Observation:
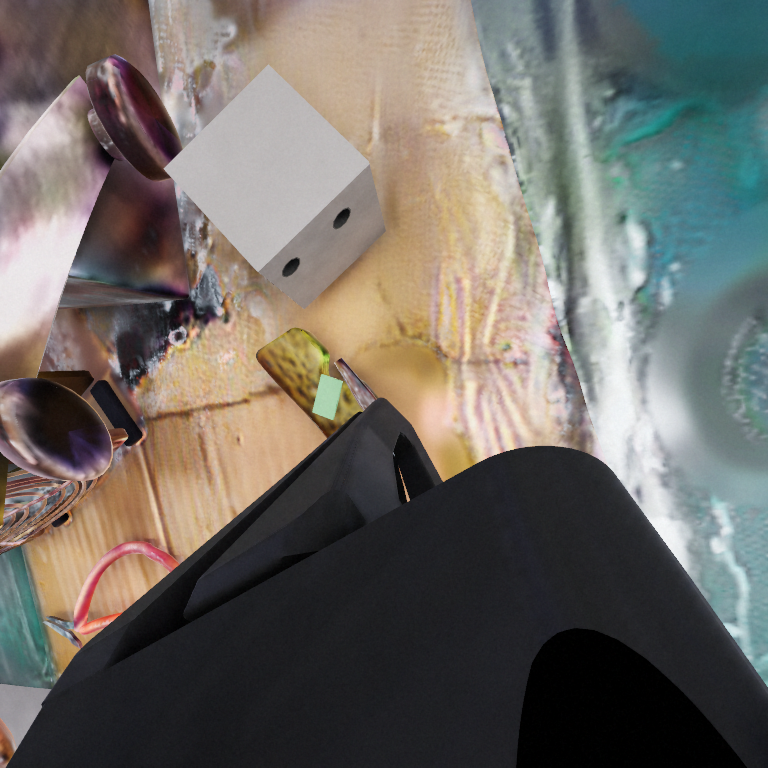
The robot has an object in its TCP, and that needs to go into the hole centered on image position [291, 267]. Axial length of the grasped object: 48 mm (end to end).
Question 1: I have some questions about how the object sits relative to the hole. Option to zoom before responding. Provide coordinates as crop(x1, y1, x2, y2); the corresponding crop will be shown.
crop(190, 220, 400, 430)
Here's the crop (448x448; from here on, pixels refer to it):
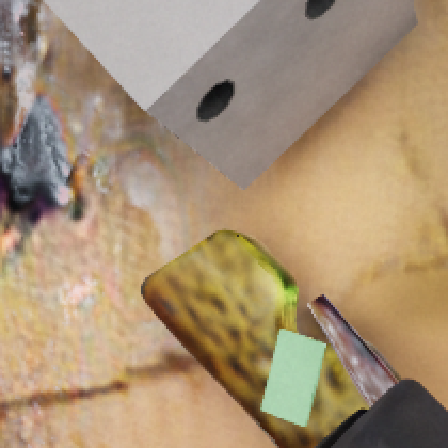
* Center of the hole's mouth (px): (215, 101)
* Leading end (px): (315, 298)
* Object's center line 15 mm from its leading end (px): (377, 385)
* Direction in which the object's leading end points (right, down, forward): [-0.58, -0.81, -0.01]
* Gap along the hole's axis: 34.0 mm
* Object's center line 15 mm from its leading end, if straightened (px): (386, 376)
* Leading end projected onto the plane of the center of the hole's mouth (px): (162, 131)
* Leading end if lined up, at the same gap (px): (365, 261)

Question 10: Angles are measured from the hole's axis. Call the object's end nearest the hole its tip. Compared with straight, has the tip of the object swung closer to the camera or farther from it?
closer

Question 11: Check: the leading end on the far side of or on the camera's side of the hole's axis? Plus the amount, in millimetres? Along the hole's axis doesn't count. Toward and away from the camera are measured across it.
Camera's side, 3.7 mm

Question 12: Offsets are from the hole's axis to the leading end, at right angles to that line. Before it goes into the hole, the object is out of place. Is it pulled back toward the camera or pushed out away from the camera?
Pulled back

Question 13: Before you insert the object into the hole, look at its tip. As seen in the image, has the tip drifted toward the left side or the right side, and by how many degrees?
The right side, 7 degrees

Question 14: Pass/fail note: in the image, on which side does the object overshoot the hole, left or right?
Left

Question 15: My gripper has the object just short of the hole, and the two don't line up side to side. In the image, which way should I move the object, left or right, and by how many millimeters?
Right, 8.9 mm
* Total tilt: 11 deg
